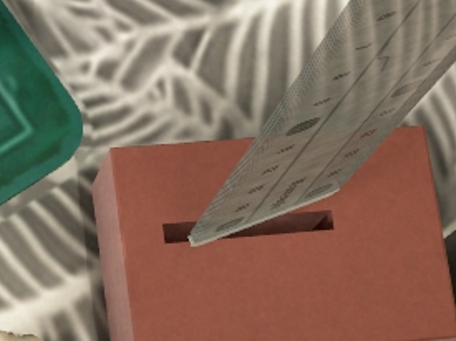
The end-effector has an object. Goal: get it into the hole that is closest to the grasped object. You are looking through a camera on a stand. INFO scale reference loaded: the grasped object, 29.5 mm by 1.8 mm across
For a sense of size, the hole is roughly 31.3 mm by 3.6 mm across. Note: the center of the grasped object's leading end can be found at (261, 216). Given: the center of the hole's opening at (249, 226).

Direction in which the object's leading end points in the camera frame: [-0.18, 0.27, 0.95]
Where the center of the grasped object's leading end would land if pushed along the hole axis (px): (258, 220)
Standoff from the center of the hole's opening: 2.7 mm
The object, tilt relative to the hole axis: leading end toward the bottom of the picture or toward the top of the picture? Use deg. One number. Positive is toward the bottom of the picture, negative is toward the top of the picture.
1
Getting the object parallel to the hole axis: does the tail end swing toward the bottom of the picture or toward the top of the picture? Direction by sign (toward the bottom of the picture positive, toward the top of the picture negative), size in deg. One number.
1
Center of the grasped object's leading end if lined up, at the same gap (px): (252, 222)
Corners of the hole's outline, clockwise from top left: (162, 223), (331, 210), (334, 229), (164, 243)
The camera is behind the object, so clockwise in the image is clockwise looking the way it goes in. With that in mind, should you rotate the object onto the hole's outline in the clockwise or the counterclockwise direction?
Rotate it in the clockwise direction.
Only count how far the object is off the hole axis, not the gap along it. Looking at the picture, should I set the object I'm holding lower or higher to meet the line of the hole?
lower
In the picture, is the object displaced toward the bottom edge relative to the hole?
No
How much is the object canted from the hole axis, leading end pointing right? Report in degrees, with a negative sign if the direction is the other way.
0
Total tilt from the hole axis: 1 degree
